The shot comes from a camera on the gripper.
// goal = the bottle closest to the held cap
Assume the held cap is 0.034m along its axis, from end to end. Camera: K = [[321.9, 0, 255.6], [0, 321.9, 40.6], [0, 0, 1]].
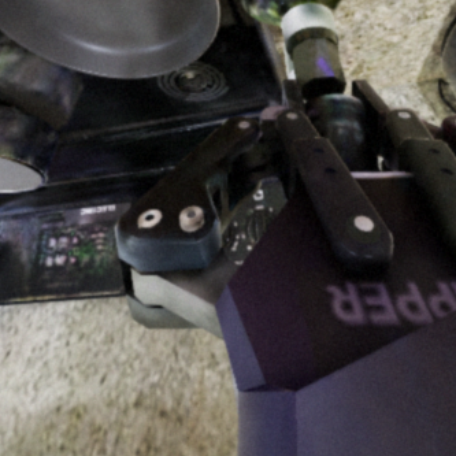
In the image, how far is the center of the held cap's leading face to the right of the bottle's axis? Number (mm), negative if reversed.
+2.2

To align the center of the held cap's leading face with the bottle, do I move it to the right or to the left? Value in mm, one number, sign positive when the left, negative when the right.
+2.2
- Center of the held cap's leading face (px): (330, 111)
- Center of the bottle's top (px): (321, 90)
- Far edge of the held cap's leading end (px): (333, 126)
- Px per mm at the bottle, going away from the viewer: 1.1
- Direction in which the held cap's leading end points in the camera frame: [0.00, -0.74, 0.67]
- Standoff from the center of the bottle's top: 14.0 mm
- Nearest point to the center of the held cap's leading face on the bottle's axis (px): (326, 115)
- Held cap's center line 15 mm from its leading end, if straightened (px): (337, 141)
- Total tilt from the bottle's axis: 2°
